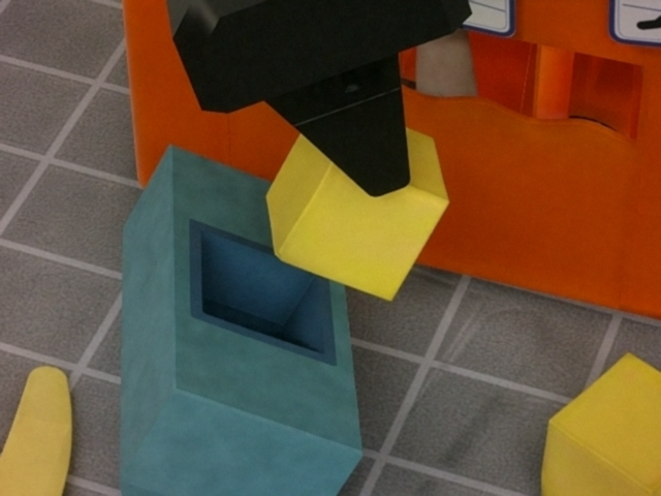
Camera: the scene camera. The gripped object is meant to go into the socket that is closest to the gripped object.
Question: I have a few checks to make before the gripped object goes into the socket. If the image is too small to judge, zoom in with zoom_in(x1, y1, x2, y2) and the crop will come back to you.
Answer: zoom_in(90, 100, 450, 460)
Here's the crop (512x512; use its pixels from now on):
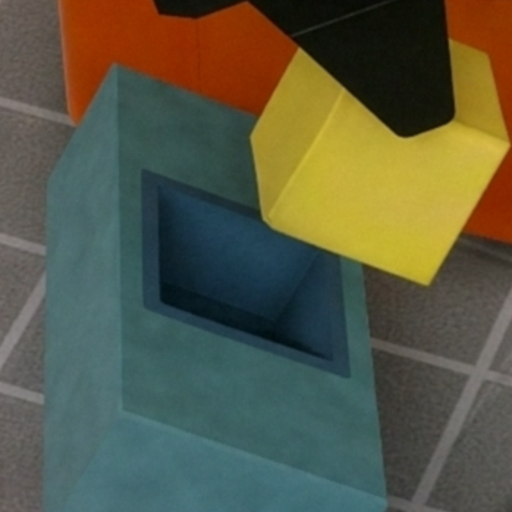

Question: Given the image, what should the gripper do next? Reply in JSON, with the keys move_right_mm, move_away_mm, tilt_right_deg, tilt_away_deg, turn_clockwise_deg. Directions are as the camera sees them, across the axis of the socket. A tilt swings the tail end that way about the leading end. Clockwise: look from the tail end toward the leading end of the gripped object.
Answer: {"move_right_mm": -8.9, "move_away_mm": -3.3, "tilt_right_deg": 3, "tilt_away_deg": -8, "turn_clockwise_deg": -2}

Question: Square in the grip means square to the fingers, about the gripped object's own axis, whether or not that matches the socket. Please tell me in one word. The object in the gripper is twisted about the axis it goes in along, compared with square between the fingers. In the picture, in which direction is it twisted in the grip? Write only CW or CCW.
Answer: CW

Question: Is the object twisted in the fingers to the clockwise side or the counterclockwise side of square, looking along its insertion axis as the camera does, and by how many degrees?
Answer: the clockwise side, 2 degrees

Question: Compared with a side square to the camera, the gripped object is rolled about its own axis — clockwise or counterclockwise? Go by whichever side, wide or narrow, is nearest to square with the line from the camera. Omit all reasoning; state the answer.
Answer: counterclockwise
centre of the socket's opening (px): [244, 272]
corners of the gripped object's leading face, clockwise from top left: [247, 136], [407, 197], [429, 289], [262, 227]
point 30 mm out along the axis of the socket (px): [314, 156]
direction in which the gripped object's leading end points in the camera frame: [-0.44, 0.81, 0.40]
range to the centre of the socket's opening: 64.3 cm
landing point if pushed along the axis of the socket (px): [289, 289]
